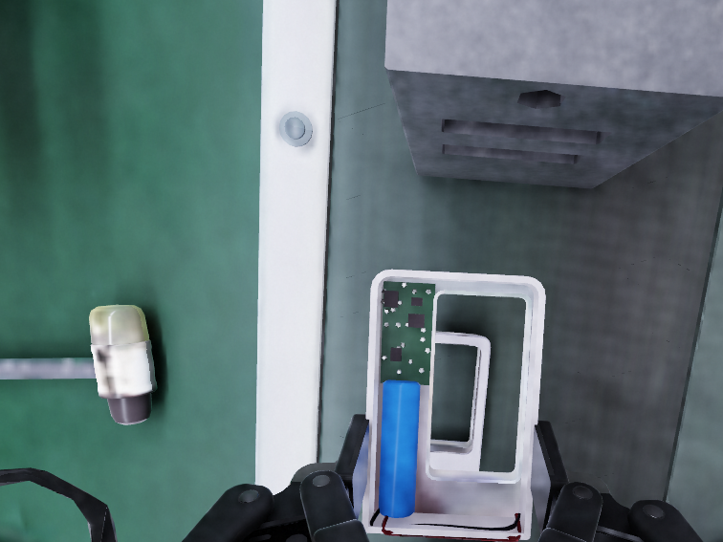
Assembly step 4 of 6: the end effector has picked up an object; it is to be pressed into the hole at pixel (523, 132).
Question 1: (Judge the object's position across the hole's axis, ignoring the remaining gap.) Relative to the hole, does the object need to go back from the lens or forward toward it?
Back from the lens, 34.7 mm.
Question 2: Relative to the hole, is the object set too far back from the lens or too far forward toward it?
Too far forward toward the lens, 34.7 mm.
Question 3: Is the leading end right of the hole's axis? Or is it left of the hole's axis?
left
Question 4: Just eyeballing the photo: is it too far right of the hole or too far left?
It's too far left.
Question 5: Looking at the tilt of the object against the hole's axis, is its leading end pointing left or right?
left
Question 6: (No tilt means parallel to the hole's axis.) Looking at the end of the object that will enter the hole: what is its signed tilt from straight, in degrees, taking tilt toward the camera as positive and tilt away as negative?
-4.3°
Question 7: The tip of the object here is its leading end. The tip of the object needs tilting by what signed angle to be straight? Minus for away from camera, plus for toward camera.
+4.3°
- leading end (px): [459, 274]
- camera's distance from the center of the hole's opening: 21.4 cm
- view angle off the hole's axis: 73.6°
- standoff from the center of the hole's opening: 59.7 mm
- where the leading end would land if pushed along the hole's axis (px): [472, 97]
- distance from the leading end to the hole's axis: 40.1 mm
